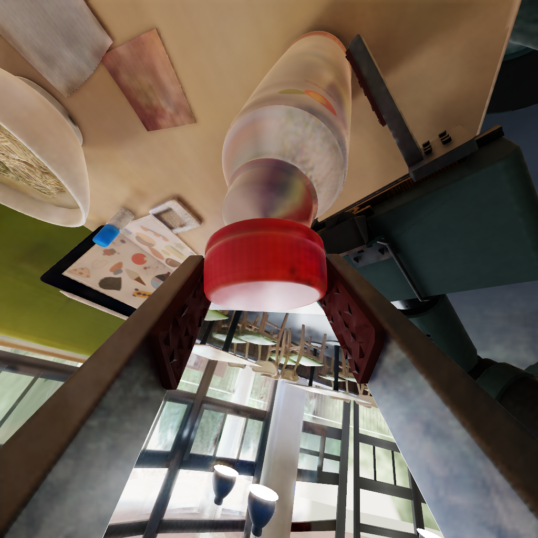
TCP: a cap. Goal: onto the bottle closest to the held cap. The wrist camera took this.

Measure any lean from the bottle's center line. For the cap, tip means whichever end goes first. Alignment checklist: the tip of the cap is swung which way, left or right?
left

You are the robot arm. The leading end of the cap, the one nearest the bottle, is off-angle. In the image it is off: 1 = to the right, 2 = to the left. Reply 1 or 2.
2

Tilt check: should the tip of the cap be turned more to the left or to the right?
right

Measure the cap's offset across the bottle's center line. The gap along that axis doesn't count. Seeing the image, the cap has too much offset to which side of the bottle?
The right

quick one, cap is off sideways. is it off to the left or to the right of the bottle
to the right

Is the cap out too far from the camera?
No

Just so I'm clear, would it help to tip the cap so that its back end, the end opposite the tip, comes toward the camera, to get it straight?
Yes

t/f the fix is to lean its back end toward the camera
true

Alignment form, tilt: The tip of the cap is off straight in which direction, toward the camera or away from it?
The tip is off straight by 5° toward the camera.
